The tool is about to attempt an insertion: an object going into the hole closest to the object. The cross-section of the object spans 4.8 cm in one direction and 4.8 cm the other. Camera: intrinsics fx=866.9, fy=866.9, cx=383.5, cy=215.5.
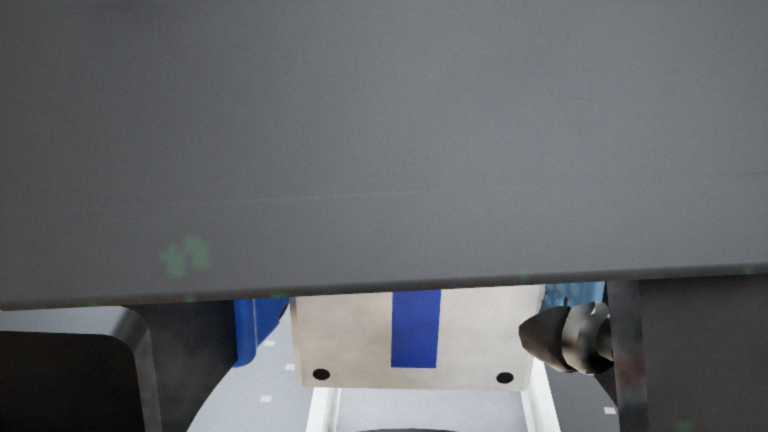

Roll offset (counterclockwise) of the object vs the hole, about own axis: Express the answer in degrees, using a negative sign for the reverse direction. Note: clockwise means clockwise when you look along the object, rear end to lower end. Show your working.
Across its lower end, its midline runs from (305, 309) to (517, 313)
Matched to the hole, that would run from (306, 307) to (517, 314)
So it's rolled about 1° counterclockwise
Answer: 1
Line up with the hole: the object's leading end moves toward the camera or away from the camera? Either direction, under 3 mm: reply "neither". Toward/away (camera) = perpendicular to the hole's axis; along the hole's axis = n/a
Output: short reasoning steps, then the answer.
Lower end at (411, 311), hole at (432, 378)
Gap along the axis ≈ 25.3 mm
Pushed straight in, it lands at (408, 404)
Its miss has a component of 26.7 px toward the camera
Scale that way ≈ 2.36 px/mm
Offset = 26.7 / 2.36 = 11.3 mm
Answer: Away
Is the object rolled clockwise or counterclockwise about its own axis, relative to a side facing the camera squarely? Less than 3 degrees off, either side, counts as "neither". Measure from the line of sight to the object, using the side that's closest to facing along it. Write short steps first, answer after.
Across its lower end, its midline runs from (305, 309) to (517, 313)
Square to the camera, that would run from (306, 306) to (517, 316)
So it's rolled about 2° counterclockwise
Answer: neither
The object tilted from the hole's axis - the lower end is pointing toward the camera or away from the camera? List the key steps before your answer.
If it were straight, the object would be seen about 61° from end-on
It's seen about 45° from end-on
Its rear end leans 61 - 45 = 16° toward the camera, so its lower end points away from the camera
Answer: Away
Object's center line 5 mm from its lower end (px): (412, 295)
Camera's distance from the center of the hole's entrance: 22.1 cm
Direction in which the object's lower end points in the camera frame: [-0.01, 0.78, 0.62]
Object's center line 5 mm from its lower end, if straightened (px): (412, 291)
